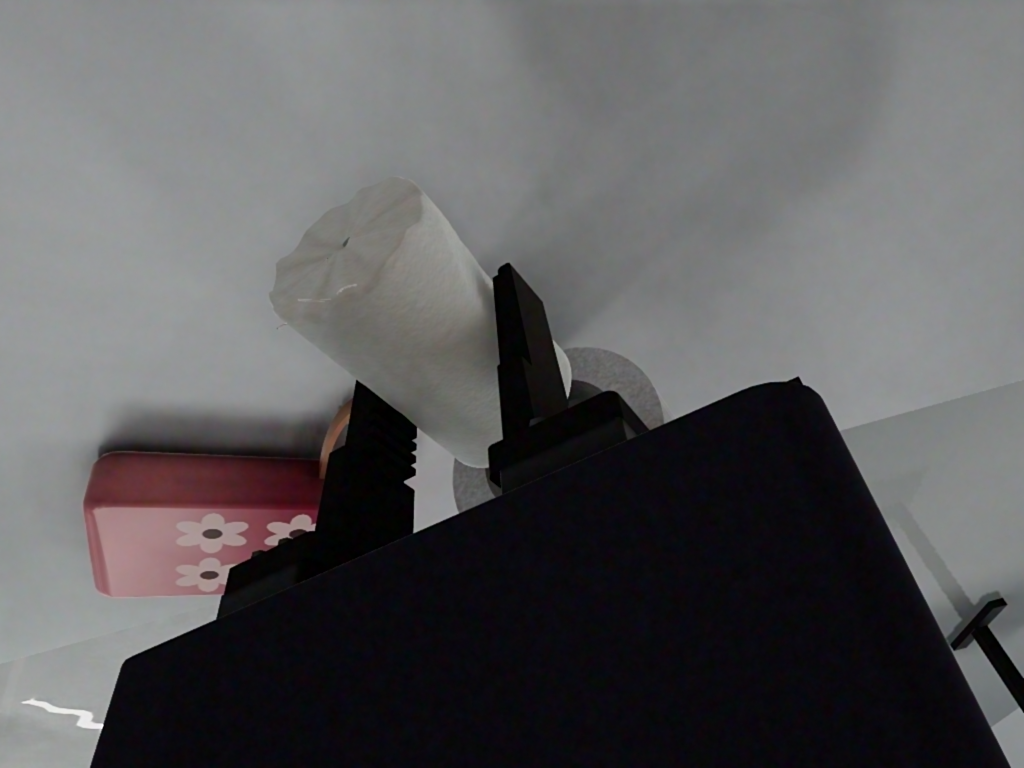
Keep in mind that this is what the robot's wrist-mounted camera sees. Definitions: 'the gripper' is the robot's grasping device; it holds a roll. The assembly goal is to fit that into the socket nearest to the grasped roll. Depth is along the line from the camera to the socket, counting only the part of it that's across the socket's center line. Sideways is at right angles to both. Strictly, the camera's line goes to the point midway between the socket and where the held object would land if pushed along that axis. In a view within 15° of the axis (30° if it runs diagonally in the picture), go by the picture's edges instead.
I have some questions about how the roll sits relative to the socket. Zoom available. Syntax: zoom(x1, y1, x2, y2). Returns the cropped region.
zoom(250, 190, 710, 650)
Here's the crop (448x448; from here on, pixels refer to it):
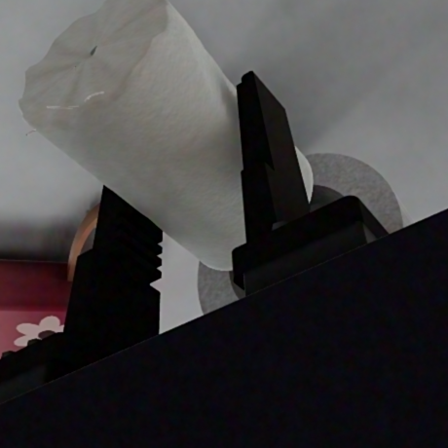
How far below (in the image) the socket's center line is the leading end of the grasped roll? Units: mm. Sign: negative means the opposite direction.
0
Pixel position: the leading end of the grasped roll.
[250, 206]
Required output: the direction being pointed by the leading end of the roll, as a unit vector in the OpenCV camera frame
[0.55, 0.55, 0.63]
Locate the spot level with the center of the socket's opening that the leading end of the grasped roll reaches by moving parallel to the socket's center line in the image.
[292, 247]
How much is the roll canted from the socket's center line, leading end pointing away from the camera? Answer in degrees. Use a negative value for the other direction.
-6
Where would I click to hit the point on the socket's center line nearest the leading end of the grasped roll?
[249, 207]
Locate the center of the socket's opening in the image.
[291, 248]
